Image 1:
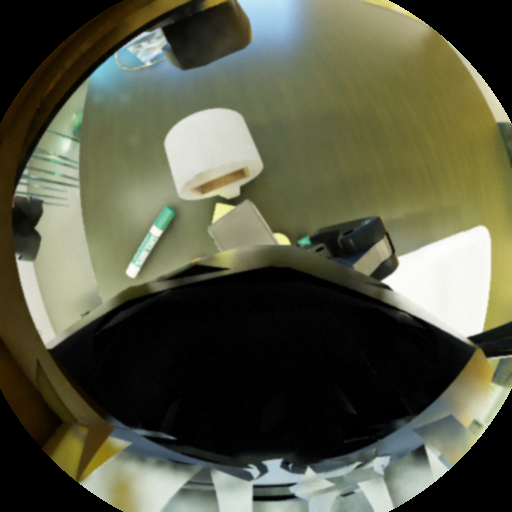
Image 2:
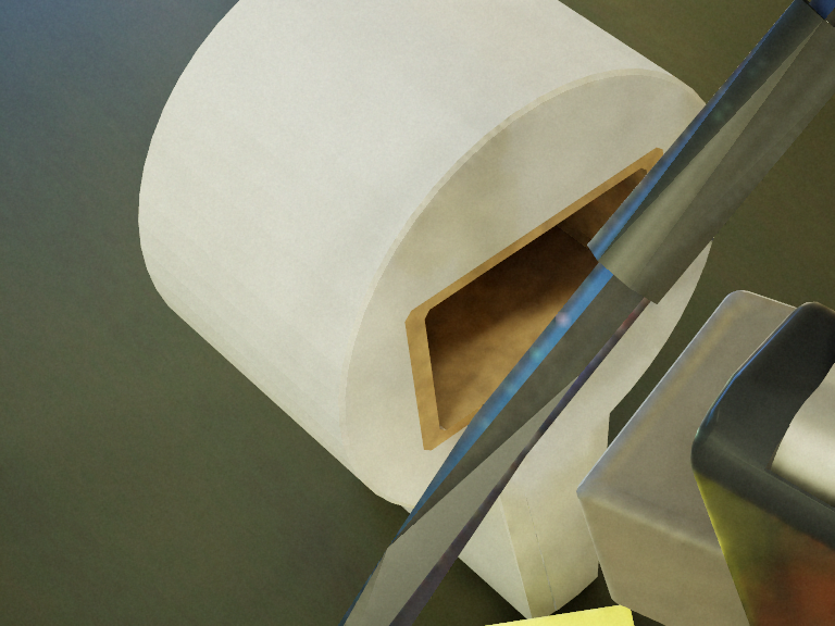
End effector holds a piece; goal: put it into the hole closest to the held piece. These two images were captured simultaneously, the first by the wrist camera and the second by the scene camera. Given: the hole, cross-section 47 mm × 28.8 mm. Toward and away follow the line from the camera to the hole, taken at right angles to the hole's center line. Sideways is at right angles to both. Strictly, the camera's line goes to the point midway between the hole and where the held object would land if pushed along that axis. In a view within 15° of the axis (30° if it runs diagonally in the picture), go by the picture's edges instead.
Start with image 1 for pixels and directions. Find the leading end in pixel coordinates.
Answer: (231, 215)

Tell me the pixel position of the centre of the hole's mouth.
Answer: (221, 182)

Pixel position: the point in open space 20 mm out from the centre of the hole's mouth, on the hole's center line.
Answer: (228, 201)

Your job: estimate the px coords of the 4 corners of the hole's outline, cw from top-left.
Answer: (193, 188), (243, 168), (246, 177), (203, 194)

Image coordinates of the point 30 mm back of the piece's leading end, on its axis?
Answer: (247, 241)

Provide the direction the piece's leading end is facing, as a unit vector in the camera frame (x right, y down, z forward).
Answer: [-0.53, -0.85, 0.06]

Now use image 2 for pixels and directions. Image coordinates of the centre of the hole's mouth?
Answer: (543, 299)

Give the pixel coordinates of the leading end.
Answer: (669, 441)

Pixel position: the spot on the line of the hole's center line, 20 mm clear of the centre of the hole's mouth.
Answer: (627, 365)

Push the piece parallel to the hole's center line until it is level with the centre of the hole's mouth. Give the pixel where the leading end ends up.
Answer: (531, 333)

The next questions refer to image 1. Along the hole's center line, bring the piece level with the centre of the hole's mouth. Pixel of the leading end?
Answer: (220, 184)

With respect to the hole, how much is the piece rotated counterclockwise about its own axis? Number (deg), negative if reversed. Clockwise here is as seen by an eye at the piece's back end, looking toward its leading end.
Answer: +6

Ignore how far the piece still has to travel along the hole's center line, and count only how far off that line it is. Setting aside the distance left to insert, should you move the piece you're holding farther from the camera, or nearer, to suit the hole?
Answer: Nearer

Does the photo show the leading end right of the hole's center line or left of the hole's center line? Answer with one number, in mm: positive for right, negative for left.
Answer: -2.2

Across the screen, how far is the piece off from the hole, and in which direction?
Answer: 2.2 mm to the left

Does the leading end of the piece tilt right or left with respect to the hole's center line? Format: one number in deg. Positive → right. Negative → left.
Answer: -12

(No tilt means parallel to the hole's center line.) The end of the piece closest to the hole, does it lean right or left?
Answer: It leans left.

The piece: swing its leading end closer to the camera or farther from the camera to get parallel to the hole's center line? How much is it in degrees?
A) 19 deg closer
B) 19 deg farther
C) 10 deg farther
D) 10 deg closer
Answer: D

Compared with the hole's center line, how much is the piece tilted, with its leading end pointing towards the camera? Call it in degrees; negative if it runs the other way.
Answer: -10
